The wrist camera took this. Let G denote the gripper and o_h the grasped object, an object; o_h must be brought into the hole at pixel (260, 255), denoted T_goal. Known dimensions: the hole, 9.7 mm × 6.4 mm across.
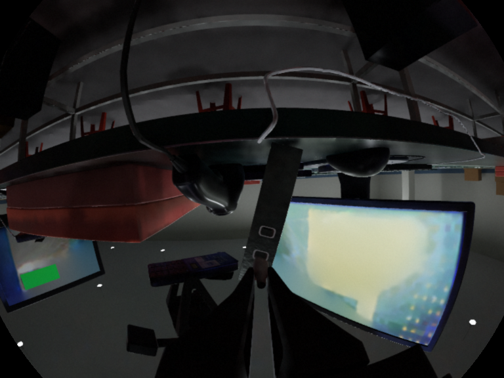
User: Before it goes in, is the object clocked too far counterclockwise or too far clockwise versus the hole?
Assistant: clockwise
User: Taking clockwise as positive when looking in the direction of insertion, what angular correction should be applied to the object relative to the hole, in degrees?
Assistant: -9°
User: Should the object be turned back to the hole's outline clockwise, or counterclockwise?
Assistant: counterclockwise
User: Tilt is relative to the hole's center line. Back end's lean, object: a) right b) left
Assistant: a
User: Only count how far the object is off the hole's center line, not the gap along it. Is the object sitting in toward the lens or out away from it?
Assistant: in
